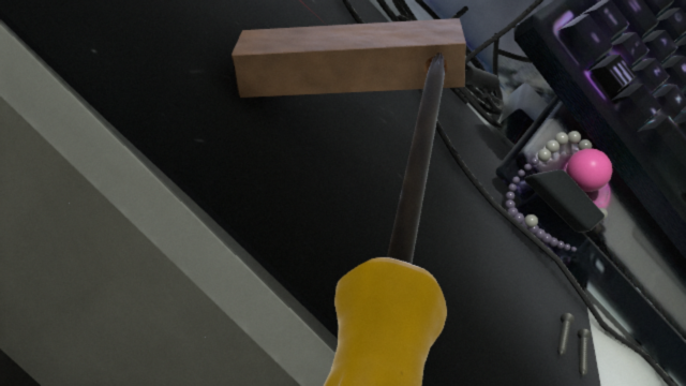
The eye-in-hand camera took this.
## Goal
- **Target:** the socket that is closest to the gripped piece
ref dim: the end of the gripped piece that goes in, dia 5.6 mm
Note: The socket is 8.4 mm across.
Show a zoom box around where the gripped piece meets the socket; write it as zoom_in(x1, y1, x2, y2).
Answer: zoom_in(380, 0, 490, 110)
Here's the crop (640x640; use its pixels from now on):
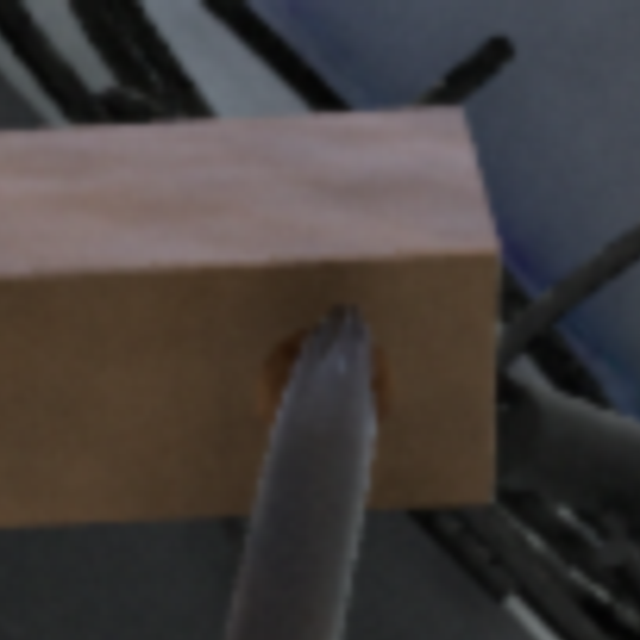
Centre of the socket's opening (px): [324, 389]
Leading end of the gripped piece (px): [347, 312]
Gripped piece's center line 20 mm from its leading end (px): [313, 482]
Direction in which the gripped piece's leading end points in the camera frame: [0.20, -0.64, 0.74]
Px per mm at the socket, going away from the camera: 14.9
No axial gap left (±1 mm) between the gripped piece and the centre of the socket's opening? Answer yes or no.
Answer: Yes
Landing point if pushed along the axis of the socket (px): [347, 308]
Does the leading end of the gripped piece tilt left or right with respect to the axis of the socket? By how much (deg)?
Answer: 10° right
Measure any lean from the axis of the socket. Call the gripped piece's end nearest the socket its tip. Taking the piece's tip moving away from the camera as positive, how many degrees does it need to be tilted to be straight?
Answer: 4°
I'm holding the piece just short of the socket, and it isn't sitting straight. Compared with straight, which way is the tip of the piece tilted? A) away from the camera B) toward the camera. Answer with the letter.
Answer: B
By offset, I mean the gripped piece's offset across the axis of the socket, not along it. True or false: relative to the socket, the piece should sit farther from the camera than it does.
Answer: True
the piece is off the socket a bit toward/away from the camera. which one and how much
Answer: toward, 4.9 mm
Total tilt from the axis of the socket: 11°
